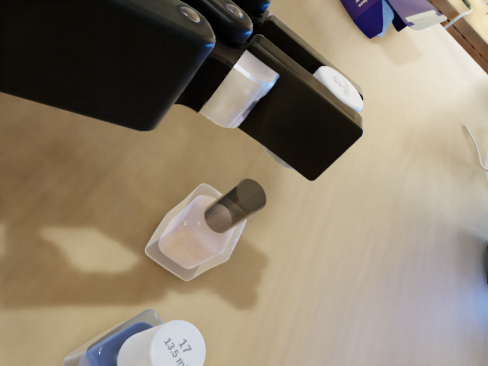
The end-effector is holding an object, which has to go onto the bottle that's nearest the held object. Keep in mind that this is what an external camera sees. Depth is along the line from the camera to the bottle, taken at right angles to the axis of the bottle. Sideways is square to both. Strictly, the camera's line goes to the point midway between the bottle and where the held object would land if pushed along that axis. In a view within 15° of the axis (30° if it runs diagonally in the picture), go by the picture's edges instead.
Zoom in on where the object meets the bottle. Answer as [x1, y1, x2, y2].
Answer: [170, 0, 400, 230]
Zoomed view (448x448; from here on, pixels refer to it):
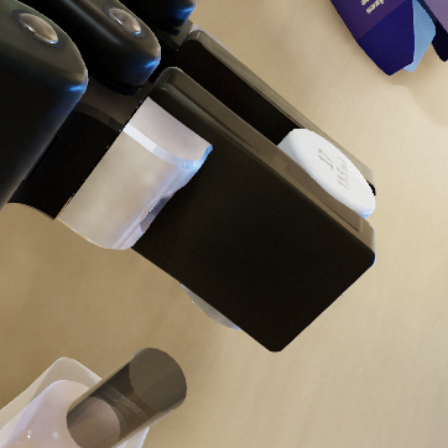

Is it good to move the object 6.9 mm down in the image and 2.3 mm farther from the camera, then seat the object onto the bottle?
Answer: Not yet. Tilt the object's tail end 7° down in the image and 13° closer to the camera, pivoting on its leading end. Then make that move, and guide it straight on.
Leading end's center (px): (215, 288)
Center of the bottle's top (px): (158, 379)
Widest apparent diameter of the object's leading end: 106 px
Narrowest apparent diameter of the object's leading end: 49 px
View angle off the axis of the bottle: 42°
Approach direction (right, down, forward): [-0.53, 0.40, 0.74]
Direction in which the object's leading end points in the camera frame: [-0.58, 0.58, 0.57]
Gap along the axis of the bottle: 26.7 mm
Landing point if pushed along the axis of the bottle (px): (129, 354)
